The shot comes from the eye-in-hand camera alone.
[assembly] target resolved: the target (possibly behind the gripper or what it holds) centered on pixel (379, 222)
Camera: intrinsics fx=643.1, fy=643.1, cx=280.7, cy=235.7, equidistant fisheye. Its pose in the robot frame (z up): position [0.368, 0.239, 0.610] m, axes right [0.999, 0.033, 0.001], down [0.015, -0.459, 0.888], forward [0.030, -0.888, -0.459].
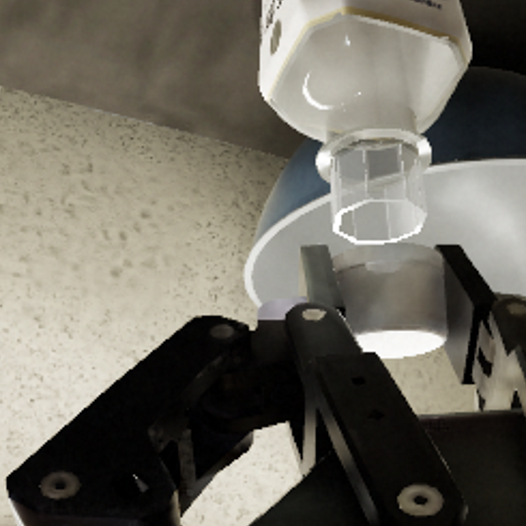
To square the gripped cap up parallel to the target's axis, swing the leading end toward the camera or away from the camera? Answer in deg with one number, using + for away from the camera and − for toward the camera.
3

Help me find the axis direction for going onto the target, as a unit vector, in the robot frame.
[0.00, 0.00, -1.00]

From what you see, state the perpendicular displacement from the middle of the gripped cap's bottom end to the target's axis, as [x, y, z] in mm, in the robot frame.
[-0.1, -0.2, 0.0]

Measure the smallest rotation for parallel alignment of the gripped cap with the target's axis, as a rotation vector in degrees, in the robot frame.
[-3, -1, 0]

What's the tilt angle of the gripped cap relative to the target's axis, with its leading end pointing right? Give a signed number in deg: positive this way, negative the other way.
0

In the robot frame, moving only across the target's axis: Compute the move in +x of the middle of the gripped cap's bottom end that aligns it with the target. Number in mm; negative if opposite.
-0.1

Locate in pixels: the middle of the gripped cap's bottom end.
(383, 266)

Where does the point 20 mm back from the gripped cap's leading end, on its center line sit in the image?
(388, 339)

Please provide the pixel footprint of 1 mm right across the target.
3.7

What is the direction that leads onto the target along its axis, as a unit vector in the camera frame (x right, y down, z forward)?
[0.00, -0.89, 0.46]

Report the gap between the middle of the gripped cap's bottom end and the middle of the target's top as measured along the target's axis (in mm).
13.0 mm

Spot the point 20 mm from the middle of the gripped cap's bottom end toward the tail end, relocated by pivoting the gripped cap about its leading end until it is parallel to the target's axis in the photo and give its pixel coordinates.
(388, 338)

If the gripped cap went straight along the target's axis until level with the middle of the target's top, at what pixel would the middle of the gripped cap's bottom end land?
(379, 222)

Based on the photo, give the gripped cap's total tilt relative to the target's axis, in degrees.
3°
